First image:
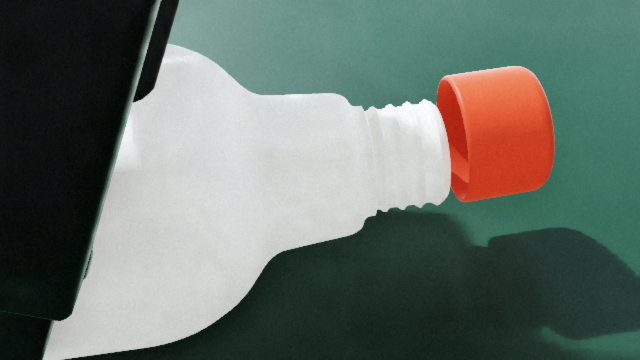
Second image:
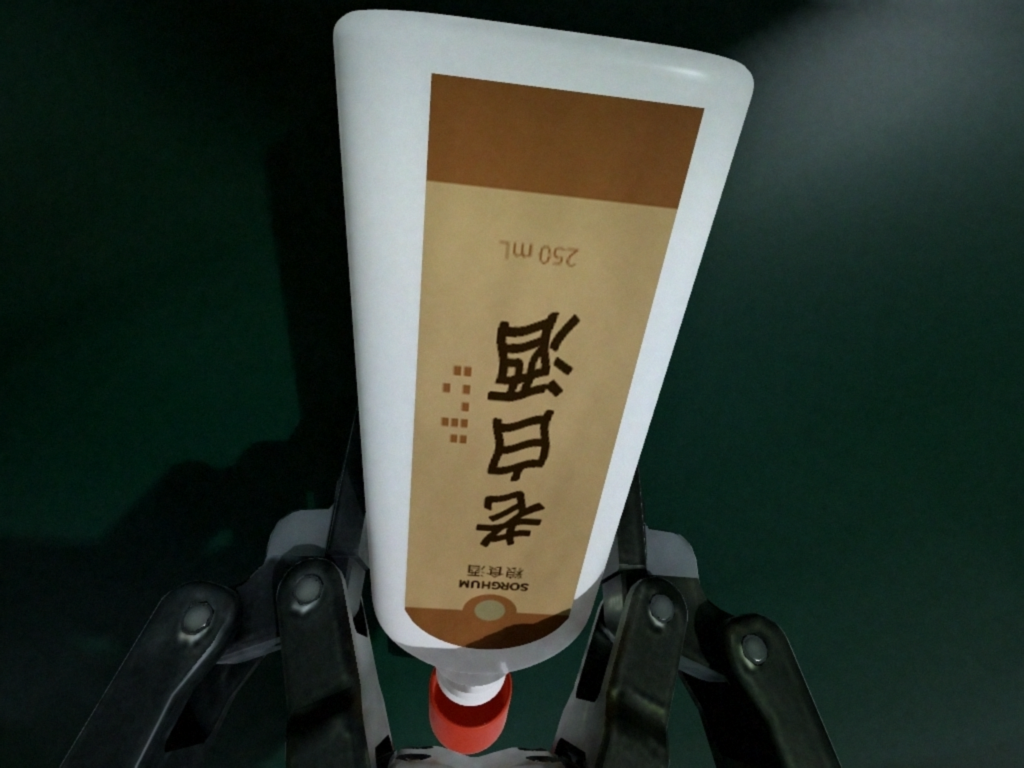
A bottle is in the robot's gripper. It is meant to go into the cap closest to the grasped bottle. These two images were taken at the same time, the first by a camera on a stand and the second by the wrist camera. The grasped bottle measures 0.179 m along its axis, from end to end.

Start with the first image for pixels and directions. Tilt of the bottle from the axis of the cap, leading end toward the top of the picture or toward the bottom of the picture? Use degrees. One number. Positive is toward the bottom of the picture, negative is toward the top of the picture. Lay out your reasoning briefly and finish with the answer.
Leading end at (438, 151)
50 mm back along its center line: (221, 179)
If it were straight, that would be at (222, 185)
The difference has a component of 5.5 px toward the top of the picture
At about 4.4 px/mm, that's 5.5 / 4.4 = 1.2 mm
Its rear end leans asin(1.2 / 50) = 1° that way, so its leading end points toward the bottom of the picture
So: 1

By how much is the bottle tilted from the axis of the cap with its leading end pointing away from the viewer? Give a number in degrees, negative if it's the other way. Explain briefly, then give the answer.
If it were straight, the bottle would be seen about 78° from end-on
It's seen about 77° from end-on
Its rear end leans 78 - 77 = 1° toward the viewer, so its leading end points away from the viewer
So: 1

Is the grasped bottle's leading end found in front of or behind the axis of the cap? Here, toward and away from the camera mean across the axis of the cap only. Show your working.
The first image: leading end at (438, 151), cap at (451, 139)
The second image: leading end at (471, 670), cap at (471, 683)
Let g be the gap along the axis, d the offset away from the first image's camera, and s the offset downward in the first image
s ≈ 2.2 mm
In the first image it looks 3.3 mm out along the axis: 0.98 g + 0.22 d = 3.3
In the second image it looks -0.6 mm across the axis (right is positive): 0.77 d - 0.64 s = -0.6
Solving: g = 3.1 mm, d = 1.0 mm
So: behind
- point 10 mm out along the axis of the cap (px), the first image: (408, 146)
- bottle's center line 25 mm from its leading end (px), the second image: (475, 628)
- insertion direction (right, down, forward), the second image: [-0.11, 0.87, 0.47]
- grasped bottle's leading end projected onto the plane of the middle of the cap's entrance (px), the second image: (470, 675)
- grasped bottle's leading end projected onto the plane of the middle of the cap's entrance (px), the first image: (452, 149)
